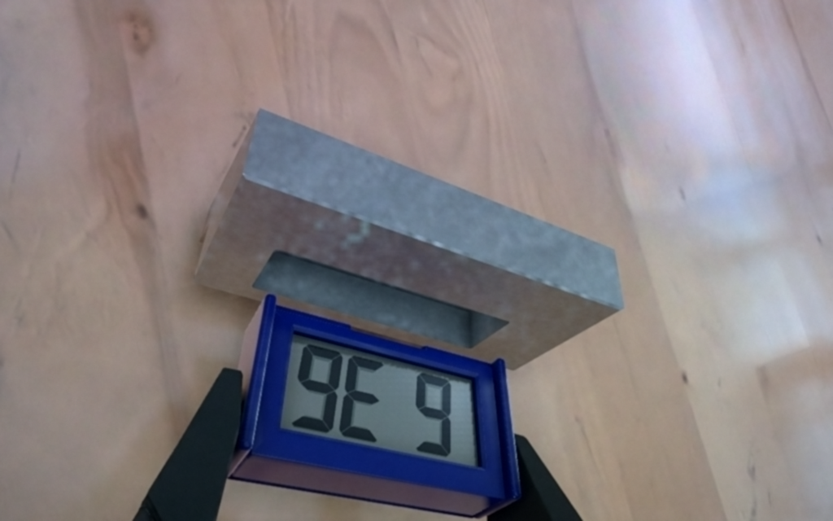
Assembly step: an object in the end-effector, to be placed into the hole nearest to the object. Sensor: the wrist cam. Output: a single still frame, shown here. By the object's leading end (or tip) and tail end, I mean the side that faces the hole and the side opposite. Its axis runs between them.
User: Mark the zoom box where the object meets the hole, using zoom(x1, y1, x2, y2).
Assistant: zoom(150, 81, 590, 521)
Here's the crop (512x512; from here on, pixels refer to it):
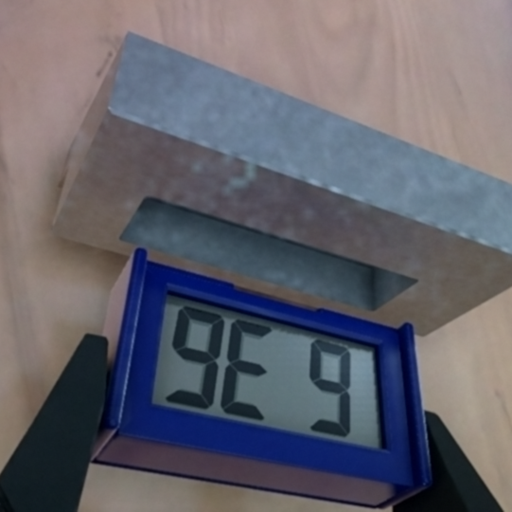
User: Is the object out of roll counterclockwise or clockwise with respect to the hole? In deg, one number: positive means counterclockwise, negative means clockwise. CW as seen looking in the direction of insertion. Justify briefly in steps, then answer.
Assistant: Across its leading end, its midline runs from [123, 267] to [393, 339]
Matched to the hole, that would run from [123, 266] to [392, 340]
So it's rolled about 1° counterclockwise
=> 1
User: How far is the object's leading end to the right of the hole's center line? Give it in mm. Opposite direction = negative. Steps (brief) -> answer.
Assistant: Leading end at [268, 306], hole at [273, 260]
Gap along the axis ≈ 11.8 mm
Pushed straight in, it lands at [272, 256]
Its miss has a component of 1.8 px left
Scale that way ≈ 4.63 px/mm
Offset = 1.8 / 4.63 = 0.4 mm
=> -0.4
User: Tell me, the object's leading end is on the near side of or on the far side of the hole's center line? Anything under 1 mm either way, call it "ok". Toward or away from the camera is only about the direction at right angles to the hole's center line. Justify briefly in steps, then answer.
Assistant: Leading end at [268, 306], hole at [273, 260]
Gap along the axis ≈ 11.8 mm
Pushed straight in, it lands at [272, 256]
Its miss has a component of 3.8 px to the near side
Scale that way ≈ 2.29 px/mm
Offset = 3.8 / 2.29 = 1.7 mm
=> near side
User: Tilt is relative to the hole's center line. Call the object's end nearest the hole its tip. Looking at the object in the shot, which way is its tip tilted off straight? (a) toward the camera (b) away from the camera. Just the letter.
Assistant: b
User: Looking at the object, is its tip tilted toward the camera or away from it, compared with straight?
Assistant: away
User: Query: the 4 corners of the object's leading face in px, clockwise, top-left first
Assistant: [136, 243], [414, 322], [372, 356], [110, 289]
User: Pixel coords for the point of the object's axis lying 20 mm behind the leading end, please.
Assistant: [265, 397]
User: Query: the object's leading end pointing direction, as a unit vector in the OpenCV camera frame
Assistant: [-0.01, -0.77, 0.64]
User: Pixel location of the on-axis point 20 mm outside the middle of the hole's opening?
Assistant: [267, 347]
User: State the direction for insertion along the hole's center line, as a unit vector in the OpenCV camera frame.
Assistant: [0.04, -0.83, 0.55]
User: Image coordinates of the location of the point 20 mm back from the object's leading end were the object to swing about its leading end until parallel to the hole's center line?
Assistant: [260, 402]
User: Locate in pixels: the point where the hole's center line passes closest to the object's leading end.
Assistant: [270, 310]
